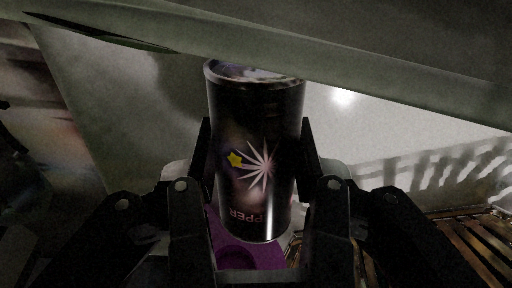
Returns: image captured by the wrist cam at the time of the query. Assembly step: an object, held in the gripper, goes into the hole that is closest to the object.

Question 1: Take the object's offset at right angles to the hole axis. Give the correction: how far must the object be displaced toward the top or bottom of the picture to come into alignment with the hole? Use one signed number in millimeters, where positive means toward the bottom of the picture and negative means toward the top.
+13.8 mm
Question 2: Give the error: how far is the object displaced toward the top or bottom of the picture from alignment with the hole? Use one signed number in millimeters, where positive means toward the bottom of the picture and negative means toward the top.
-13.8 mm
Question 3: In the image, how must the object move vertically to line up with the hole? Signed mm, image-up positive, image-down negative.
-13.8 mm
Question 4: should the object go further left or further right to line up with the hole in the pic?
further left
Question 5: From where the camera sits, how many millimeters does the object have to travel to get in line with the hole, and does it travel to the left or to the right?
20.2 mm, to the left
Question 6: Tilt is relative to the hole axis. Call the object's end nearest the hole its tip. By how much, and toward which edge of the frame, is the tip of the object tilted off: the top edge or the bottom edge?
18° toward the bottom edge
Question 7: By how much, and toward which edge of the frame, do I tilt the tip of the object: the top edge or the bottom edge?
18° toward the top edge
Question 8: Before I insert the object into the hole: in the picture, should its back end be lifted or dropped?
Dropped
